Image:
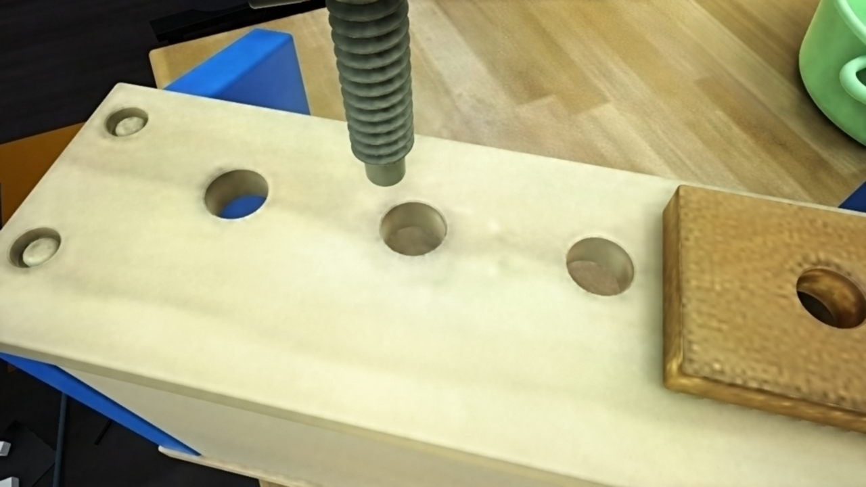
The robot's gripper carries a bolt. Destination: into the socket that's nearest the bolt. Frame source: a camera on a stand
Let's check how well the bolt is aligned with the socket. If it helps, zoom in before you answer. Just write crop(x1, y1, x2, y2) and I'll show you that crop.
crop(170, 0, 600, 430)
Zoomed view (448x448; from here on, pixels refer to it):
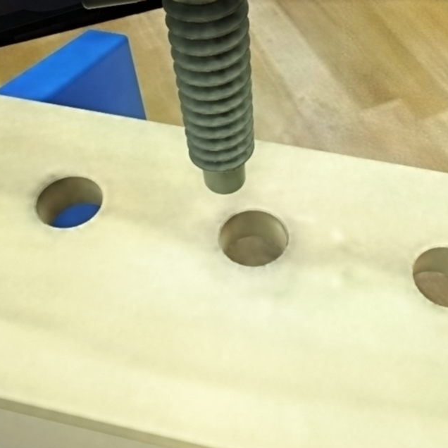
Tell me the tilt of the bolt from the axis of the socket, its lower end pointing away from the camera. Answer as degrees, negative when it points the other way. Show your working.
If it were straight, the bolt would be seen about 40° from end-on
It's seen about 42° from end-on
Its back end leans 42 - 40 = 2° further from the camera, so its lower end points nearer to the camera
Answer: -2
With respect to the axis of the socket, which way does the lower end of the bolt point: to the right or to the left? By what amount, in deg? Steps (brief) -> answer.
Lower end at (225, 180)
30 mm back along its center line: (208, 28)
If it were straight, that would be at (212, 33)
The difference has a component of 3.5 px to the left
At about 7.52 px/mm, that's 3.5 / 7.52 = 0.5 mm
Its back end leans asin(0.5 / 30) = 1° that way, so its lower end points to the right
Answer: Right, 1°
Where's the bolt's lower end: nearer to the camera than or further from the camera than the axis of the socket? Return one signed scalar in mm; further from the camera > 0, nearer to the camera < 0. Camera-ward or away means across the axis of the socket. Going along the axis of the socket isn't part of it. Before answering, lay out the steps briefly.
Lower end at (225, 180), socket at (253, 236)
Gap along the axis ≈ 18.9 mm
Pushed straight in, it lands at (230, 239)
Its miss has a component of 1.8 px nearer to the camera
Scale that way ≈ 4.01 px/mm
Offset = 1.8 / 4.01 = 0.4 mm
Answer: -0.4
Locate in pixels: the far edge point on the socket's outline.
(251, 209)
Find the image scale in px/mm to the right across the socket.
4.8
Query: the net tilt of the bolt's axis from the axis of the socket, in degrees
2°
